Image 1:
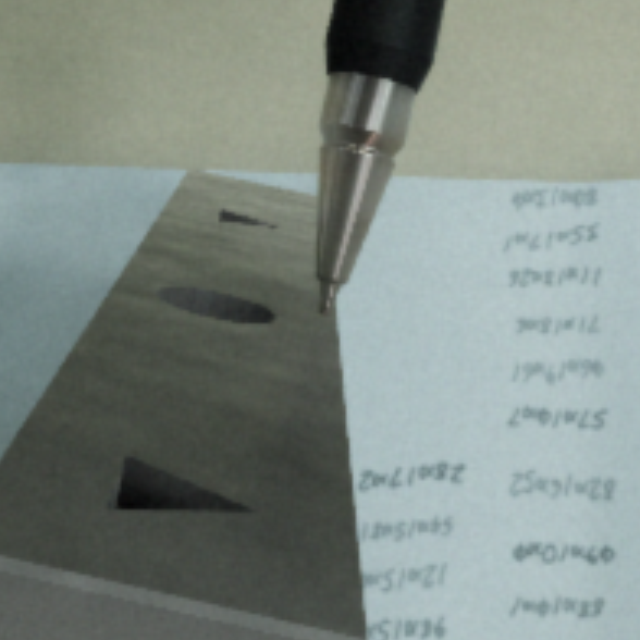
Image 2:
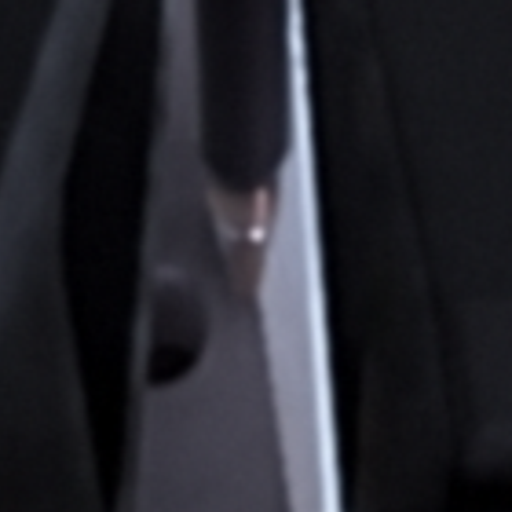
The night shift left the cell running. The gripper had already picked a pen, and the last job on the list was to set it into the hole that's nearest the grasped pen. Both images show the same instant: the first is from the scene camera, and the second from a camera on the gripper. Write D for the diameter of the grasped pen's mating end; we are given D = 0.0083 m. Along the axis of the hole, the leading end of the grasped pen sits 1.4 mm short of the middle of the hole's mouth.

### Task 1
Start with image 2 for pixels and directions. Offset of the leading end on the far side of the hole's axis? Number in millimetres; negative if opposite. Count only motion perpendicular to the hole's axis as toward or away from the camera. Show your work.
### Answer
Image 2: leading end at (248, 308), hole at (160, 324)
Image 1: leading end at (323, 315), hole at (216, 304)
Let g be the gap along the axis, d the offset away from image 2's camera, and s the offset to the right in image 2
s ≈ 9.9 mm
In image 2 it looks -0.1 mm out along the axis: 0.38 g + 0.92 d - 0.07 s = -0.1
In image 1 it looks 1.1 mm out along the axis: 0.98 g + 0.21 d - 0.03 s = 1.1
Solving: g = 1.4 mm, d = 0.1 mm
Answer: 0.1
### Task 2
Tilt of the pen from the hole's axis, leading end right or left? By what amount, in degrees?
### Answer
Right, 1 deg
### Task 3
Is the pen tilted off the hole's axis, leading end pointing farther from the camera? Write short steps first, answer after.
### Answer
If it were straight, the pen would be seen about 22° from end-on
It's seen about 36° from end-on
Its back end leans 36 - 22 = 14° farther from the camera, so its leading end points closer to the camera
Answer: No
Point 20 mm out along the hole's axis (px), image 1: (259, 93)
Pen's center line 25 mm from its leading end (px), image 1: (378, 53)
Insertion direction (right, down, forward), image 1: [-0.20, 0.98, 0.00]
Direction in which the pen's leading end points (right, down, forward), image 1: [-0.22, 0.95, -0.23]
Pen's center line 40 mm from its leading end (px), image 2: (242, 23)
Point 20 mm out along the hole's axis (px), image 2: (155, 232)
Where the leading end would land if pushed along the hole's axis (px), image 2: (247, 314)
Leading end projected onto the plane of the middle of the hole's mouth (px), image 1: (320, 330)
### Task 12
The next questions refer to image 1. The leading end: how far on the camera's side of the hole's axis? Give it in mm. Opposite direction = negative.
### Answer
0.8
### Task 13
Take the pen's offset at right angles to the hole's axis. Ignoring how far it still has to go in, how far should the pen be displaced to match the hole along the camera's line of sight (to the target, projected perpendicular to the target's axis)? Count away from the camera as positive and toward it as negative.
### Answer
+0.8 mm
